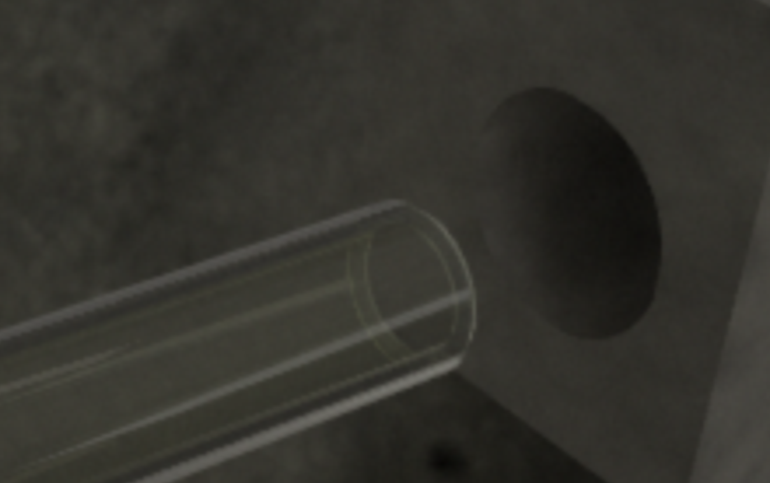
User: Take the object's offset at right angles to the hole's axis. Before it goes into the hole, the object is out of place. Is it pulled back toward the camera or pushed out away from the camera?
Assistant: Pulled back
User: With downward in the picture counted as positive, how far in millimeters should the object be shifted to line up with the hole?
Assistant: -0.8 mm
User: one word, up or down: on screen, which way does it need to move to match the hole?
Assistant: up
